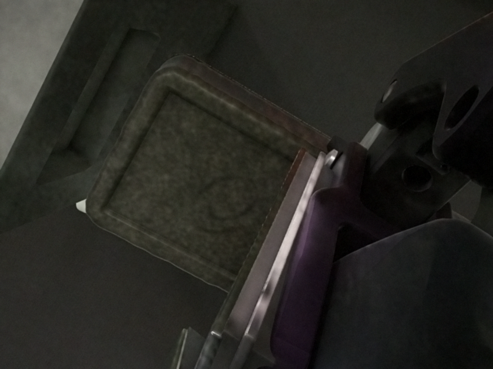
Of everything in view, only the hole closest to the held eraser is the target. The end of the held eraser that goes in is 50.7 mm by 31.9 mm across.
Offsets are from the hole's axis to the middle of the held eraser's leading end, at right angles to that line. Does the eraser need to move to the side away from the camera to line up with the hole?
Yes

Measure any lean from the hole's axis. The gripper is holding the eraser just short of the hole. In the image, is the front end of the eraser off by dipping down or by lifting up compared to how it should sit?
down

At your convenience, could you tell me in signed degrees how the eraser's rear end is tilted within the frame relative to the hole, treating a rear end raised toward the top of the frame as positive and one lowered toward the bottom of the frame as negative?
+5°

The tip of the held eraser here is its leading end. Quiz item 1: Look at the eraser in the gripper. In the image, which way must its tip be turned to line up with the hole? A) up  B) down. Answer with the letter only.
A

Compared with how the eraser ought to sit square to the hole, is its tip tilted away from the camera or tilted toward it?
Toward it

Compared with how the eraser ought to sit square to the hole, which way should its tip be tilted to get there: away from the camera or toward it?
Away from the camera

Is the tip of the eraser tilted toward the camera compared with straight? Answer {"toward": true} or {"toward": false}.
{"toward": true}
